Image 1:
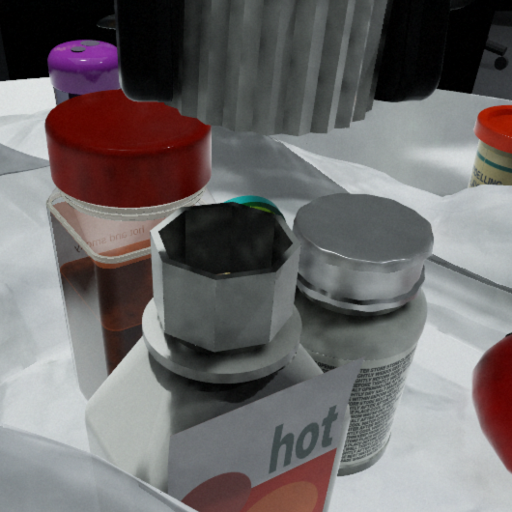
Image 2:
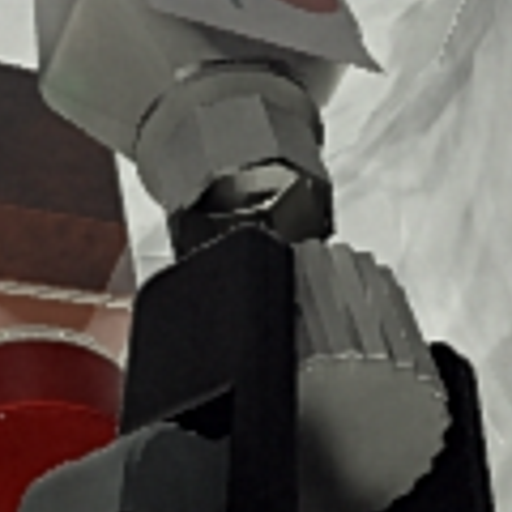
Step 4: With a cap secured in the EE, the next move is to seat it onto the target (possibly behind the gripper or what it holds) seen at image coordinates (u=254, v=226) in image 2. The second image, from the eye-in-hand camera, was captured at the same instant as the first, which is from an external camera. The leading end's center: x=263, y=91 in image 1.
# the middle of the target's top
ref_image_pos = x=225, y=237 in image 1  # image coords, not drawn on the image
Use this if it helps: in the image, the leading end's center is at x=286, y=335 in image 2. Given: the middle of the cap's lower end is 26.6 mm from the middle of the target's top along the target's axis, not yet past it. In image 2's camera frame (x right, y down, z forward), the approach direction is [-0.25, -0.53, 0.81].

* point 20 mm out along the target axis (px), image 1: x=229, y=128
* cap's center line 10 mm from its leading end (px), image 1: x=270, y=18
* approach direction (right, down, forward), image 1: [-0.04, 0.74, 0.67]
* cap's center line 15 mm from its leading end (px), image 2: x=313, y=427
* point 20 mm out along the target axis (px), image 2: x=283, y=323
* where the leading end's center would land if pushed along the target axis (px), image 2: x=246, y=201
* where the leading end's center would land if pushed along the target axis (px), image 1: x=252, y=244

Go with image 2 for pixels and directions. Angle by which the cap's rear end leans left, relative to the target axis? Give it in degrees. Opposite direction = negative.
0.2

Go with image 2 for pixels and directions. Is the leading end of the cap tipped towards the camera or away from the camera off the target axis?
away

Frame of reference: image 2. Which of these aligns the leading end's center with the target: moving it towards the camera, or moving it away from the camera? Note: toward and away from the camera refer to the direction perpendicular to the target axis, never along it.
away

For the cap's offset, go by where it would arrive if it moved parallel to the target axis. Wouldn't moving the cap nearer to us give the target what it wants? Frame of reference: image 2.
No
